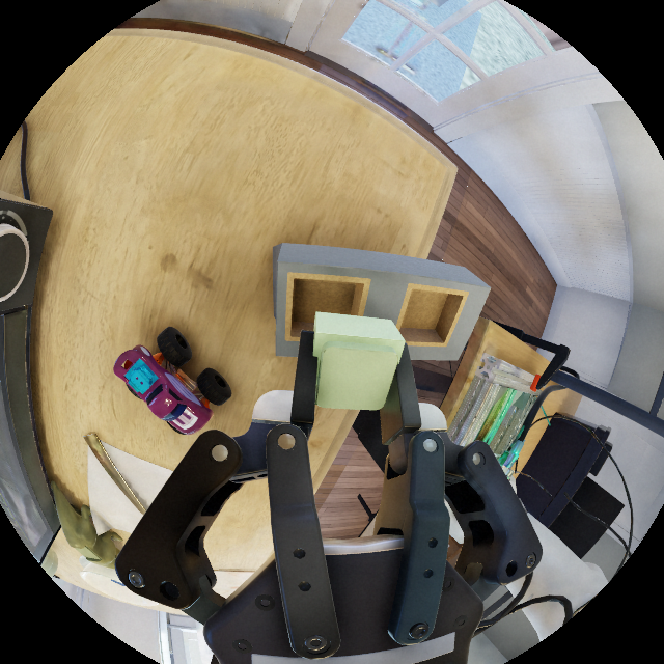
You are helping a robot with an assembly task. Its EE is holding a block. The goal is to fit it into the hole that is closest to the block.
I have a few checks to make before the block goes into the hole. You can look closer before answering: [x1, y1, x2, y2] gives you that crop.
[240, 240, 410, 410]
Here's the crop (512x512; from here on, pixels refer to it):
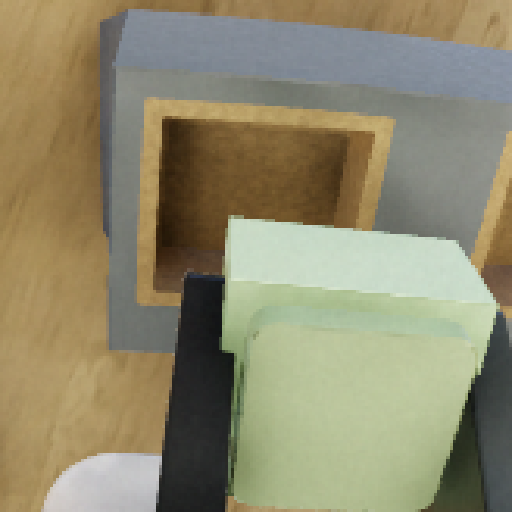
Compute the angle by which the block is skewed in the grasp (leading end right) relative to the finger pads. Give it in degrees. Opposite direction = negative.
0
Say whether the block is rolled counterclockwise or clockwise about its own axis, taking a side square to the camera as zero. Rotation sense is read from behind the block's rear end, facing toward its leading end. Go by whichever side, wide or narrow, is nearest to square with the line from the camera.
clockwise
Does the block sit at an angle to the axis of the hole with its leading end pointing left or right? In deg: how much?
1° right
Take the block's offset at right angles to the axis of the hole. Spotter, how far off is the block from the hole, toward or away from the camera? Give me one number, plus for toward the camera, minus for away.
-8.0 mm
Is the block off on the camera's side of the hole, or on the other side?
the other side
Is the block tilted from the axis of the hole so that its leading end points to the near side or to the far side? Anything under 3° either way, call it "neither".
far side
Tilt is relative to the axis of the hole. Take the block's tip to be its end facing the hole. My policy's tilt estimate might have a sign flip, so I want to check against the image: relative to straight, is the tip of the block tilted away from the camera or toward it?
The tip is tilted away from the camera.
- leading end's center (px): (328, 330)
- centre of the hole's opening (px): (258, 215)
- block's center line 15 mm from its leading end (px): (341, 388)
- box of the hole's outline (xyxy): [152, 116, 375, 300]
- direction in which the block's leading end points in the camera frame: [-0.06, -0.43, 0.90]
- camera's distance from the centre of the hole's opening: 12.4 cm
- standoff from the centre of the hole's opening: 21.6 mm
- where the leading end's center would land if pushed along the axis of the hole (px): (307, 247)
